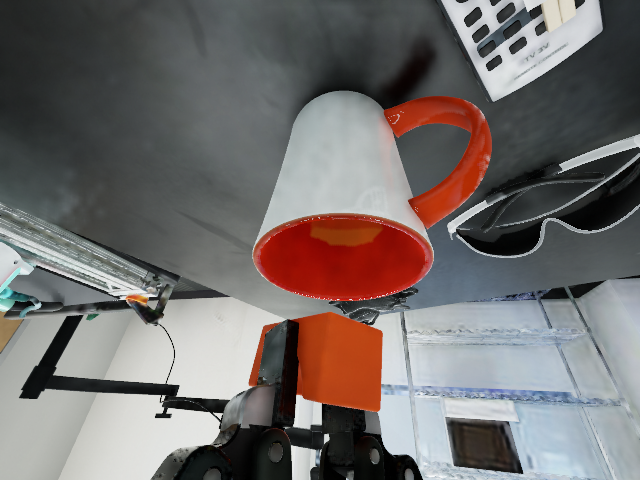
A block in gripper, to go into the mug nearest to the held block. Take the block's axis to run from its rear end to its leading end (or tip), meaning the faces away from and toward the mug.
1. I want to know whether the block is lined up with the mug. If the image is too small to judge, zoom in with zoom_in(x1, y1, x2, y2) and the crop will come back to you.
zoom_in(130, 130, 480, 480)
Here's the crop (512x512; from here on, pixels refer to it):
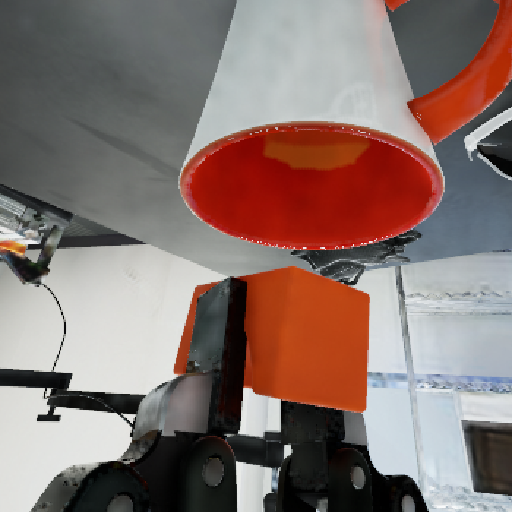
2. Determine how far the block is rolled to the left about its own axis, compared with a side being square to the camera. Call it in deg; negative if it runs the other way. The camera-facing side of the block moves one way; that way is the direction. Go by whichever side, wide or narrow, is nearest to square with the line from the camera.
-33
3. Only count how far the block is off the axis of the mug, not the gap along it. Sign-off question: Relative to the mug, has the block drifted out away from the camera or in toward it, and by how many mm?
Out away from the camera, 9.0 mm
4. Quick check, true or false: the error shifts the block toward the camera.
False
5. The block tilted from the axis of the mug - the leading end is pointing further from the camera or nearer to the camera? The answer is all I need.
Nearer
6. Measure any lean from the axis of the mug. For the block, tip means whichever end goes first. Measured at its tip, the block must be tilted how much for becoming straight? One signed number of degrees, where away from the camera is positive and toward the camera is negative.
+3°
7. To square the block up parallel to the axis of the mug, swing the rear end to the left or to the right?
Right
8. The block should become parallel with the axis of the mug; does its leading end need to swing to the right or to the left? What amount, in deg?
6° left
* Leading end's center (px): [271, 288]
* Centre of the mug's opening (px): [308, 205]
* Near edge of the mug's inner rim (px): [316, 131]
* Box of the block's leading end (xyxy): [194, 263, 372, 303]
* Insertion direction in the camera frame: [0.05, -0.83, 0.56]
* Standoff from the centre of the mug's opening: 26.8 mm
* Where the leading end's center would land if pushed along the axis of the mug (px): [275, 215]
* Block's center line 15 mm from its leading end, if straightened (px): [269, 337]
